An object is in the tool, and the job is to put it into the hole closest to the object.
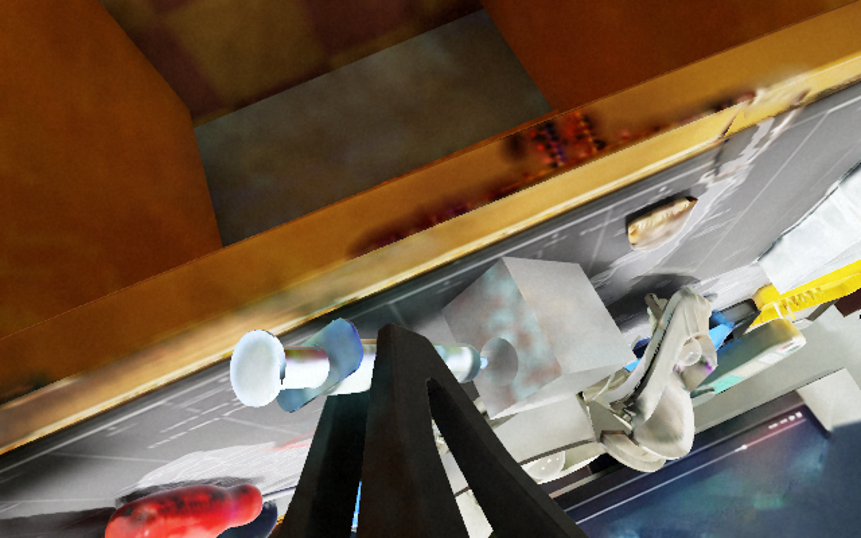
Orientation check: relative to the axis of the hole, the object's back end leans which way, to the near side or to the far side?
near side
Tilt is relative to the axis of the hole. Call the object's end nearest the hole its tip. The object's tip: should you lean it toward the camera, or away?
toward
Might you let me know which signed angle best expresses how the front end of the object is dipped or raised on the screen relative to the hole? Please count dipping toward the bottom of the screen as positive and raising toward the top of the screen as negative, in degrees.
+3°
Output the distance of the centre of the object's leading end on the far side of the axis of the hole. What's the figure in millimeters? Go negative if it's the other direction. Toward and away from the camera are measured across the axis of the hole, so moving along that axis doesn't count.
2
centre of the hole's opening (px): [498, 361]
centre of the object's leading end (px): [483, 362]
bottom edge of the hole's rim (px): [502, 386]
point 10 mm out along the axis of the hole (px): [478, 364]
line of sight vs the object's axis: 27 deg
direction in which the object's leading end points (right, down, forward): [0.54, 0.14, 0.83]
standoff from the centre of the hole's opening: 6 mm
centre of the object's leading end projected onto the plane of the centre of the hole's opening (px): [494, 360]
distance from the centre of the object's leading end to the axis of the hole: 2 mm
